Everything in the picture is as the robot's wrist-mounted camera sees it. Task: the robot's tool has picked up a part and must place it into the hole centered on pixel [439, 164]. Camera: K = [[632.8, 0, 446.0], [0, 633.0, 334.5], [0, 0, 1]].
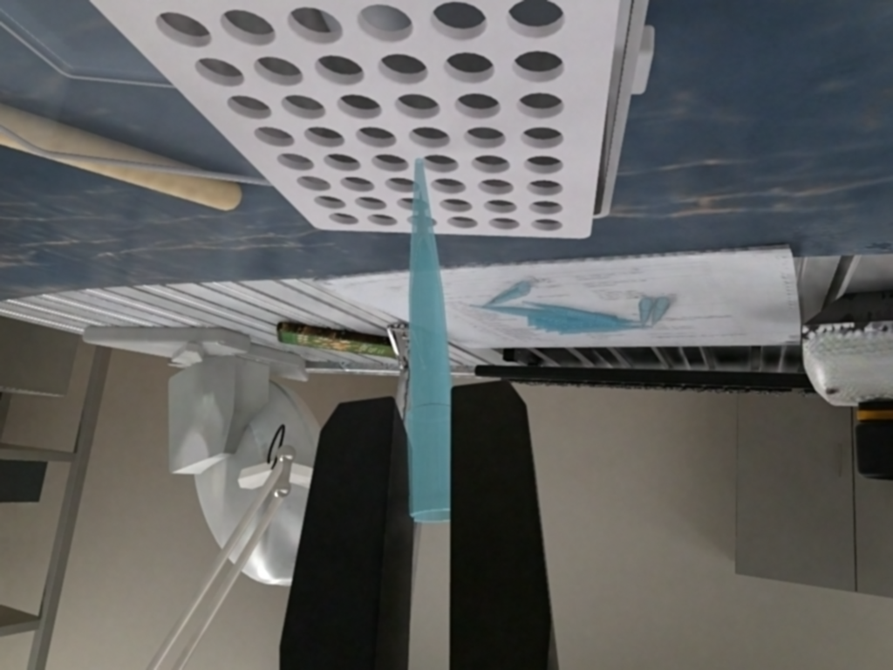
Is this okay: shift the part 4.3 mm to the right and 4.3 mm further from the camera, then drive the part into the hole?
Not yet. Tilt the part's tail end 8° to the left and 16° further from the camera, pivoting on its leading end. Then make that move, and push it straight in.

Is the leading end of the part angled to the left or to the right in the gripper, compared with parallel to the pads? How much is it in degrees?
1° right

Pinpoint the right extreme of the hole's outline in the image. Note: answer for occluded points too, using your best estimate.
(458,166)

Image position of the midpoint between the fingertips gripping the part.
(431,416)

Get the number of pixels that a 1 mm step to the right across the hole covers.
4.9

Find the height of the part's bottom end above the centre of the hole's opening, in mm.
1.9

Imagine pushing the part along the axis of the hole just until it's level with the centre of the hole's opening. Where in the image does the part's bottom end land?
(419,151)
